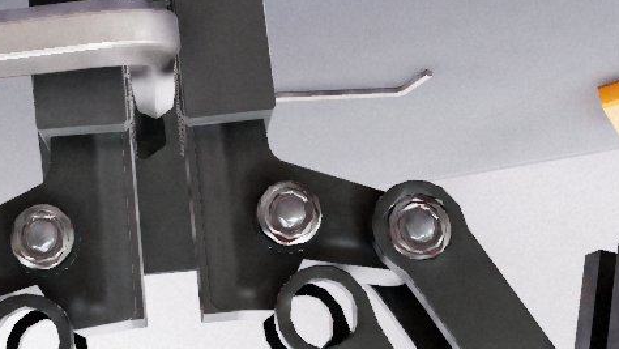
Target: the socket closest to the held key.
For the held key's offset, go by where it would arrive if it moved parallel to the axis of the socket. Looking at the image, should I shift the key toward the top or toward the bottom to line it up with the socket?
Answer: Shift it toward the bottom of the image.
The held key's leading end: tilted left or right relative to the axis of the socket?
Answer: Left
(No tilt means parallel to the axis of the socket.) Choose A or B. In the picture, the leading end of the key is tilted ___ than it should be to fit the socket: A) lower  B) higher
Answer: A
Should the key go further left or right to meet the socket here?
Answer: left
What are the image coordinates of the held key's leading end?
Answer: (154, 98)
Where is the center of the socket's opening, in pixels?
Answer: (141, 133)
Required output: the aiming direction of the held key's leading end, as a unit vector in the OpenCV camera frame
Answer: [0.01, 0.19, 0.98]
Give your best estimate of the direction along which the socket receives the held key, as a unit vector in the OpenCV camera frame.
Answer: [0.19, 0.05, 0.98]
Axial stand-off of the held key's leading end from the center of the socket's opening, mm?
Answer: Unclear from nearly end-on: probably 0 to 11 mm. A look from the side would help.
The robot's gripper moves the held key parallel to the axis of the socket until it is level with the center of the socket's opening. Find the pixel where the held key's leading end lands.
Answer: (155, 98)
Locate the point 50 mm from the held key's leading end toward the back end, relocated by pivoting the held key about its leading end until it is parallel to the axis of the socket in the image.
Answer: (54, 125)
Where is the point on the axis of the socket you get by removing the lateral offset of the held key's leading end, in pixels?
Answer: (140, 134)
